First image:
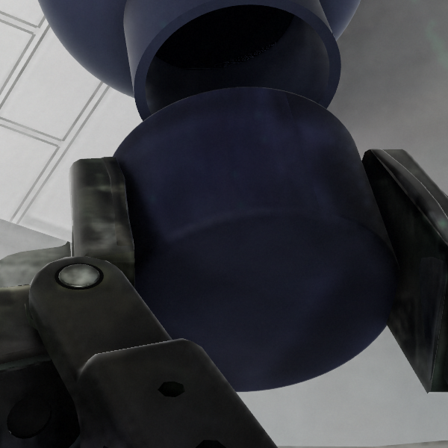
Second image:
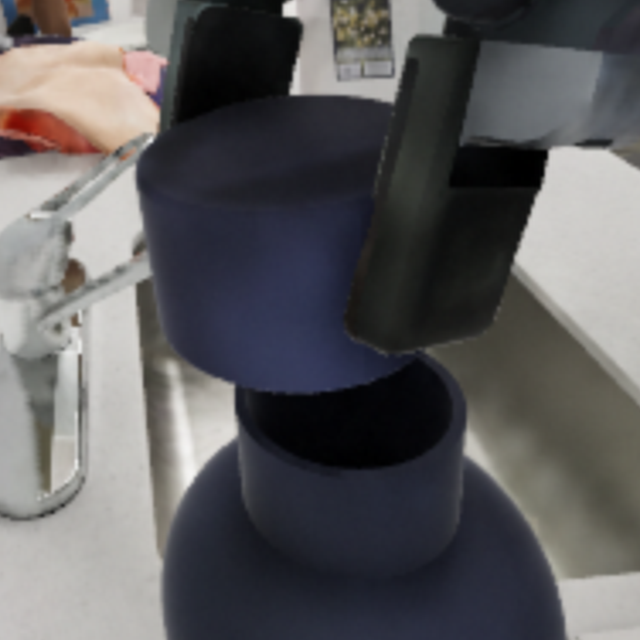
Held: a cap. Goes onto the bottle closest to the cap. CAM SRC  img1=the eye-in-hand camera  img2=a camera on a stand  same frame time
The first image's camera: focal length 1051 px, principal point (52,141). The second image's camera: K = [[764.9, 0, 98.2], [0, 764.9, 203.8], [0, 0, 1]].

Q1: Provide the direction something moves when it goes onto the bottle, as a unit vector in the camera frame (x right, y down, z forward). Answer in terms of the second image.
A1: [0.15, 0.89, 0.43]
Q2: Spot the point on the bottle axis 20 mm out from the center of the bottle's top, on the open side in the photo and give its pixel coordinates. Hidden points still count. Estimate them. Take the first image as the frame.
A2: (257,157)
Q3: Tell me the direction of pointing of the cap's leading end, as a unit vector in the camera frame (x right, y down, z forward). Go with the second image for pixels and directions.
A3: [0.18, 0.89, 0.43]
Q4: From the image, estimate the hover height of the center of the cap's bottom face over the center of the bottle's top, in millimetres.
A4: 18.9 mm
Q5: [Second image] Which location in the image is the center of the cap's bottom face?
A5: (294,305)
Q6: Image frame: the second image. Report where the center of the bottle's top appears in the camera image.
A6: (345,395)
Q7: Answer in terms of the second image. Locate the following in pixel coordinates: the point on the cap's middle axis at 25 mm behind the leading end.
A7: (283,158)
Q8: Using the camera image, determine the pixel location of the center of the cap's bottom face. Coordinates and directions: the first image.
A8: (229,182)
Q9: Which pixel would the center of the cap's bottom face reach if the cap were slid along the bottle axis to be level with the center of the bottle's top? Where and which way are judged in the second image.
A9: (299,399)
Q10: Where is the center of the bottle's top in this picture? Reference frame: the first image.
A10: (236,82)
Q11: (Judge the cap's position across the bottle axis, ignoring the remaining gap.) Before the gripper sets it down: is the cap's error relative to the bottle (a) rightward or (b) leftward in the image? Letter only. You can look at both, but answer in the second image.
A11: b
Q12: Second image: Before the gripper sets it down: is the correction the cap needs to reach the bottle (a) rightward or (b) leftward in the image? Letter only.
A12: a
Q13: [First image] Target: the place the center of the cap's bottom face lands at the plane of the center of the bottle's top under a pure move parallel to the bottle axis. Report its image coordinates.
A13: (212,111)
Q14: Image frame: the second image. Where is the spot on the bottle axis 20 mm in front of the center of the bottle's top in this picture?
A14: (343,293)
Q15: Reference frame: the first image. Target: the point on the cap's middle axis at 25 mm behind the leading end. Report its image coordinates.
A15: (254,299)
